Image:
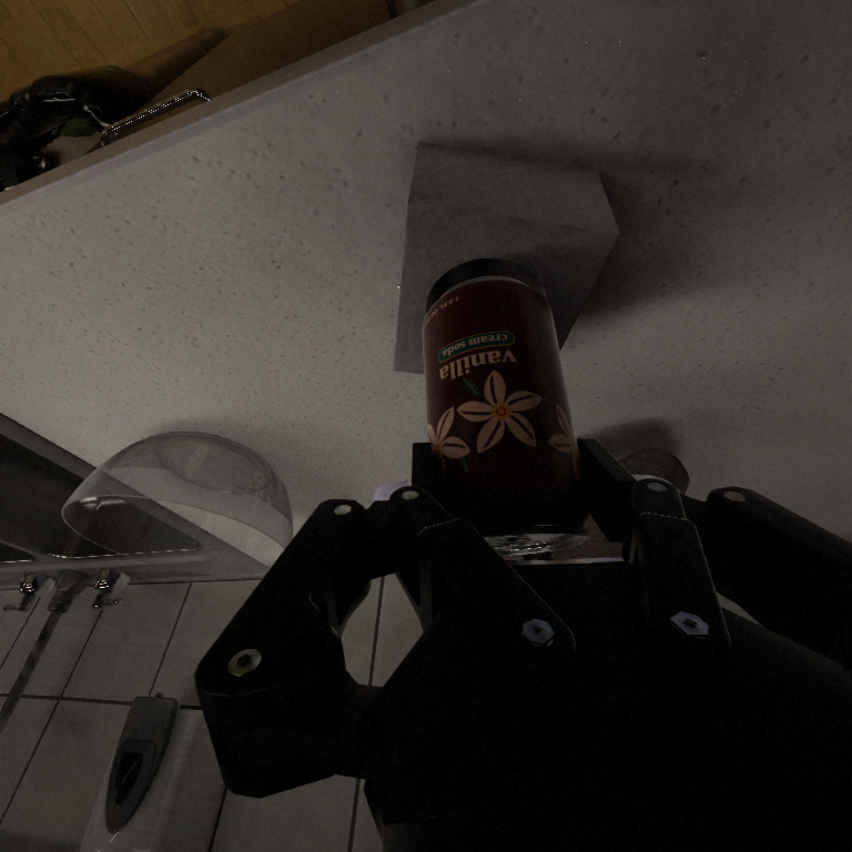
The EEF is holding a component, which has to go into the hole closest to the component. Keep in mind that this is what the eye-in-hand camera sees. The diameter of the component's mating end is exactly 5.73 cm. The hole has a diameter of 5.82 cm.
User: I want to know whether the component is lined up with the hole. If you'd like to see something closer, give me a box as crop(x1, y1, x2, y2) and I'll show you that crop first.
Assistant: crop(230, 140, 730, 640)
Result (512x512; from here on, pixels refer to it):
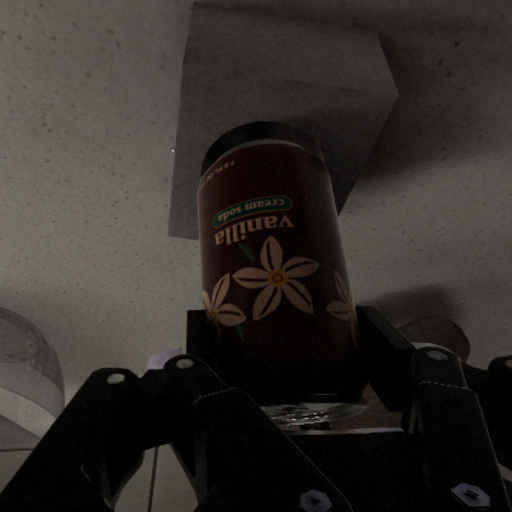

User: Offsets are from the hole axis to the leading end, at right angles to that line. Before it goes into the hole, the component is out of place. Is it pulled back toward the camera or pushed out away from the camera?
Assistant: Pulled back

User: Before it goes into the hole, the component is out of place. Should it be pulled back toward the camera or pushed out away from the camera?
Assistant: Pushed out

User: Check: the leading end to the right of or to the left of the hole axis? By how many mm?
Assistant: 0.5 mm left

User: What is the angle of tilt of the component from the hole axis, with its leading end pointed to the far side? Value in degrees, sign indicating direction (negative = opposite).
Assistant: -13

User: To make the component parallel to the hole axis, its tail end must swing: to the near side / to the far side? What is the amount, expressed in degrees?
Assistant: 13 degrees to the near side

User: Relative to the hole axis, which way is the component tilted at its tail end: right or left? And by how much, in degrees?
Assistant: 4 degrees right

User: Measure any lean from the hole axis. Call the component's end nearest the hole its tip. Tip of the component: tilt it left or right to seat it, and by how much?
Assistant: Right by 4°
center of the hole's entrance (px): [261, 176]
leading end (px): [260, 175]
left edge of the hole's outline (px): [201, 179]
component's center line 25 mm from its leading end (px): [266, 223]
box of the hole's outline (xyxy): [201, 121, 324, 220]
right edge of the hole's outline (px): [324, 172]
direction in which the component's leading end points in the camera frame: [-0.04, -0.91, 0.40]
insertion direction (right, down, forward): [0.06, -0.80, 0.59]
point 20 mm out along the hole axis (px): [262, 205]
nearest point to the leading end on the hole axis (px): [262, 192]
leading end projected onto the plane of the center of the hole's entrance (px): [260, 159]
